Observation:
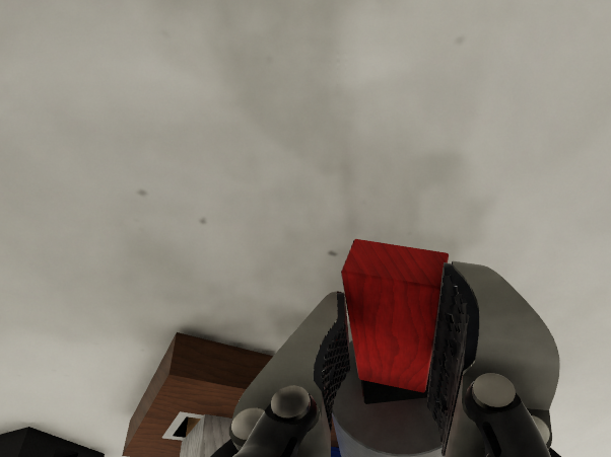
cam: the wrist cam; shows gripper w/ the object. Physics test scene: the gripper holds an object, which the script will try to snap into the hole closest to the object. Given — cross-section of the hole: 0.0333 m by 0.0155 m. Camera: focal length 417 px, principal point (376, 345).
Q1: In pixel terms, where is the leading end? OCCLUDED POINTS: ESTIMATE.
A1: (392, 381)
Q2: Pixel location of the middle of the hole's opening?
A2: (401, 383)
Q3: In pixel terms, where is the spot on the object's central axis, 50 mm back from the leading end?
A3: (394, 303)
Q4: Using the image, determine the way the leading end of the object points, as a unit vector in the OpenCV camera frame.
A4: [0.02, 0.56, 0.83]
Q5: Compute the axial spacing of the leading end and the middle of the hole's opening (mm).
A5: 2.0 mm
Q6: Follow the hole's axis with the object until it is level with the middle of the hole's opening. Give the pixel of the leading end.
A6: (392, 383)
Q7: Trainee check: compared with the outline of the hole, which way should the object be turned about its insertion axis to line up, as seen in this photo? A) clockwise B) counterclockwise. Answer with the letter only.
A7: B
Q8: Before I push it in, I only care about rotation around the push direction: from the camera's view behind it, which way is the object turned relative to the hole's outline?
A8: Clockwise
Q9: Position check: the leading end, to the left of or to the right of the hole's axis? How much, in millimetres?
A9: Left, 3.8 mm
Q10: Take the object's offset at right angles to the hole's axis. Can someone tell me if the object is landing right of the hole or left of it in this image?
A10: It's landing left of it.
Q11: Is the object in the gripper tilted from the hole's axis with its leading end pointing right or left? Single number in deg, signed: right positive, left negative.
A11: 1
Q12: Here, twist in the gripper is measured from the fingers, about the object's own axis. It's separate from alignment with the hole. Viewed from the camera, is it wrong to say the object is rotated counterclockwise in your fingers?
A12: Yes
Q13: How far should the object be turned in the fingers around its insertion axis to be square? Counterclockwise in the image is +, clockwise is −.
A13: 12°
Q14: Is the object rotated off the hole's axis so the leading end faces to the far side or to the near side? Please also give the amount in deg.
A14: Near side, 1 degree
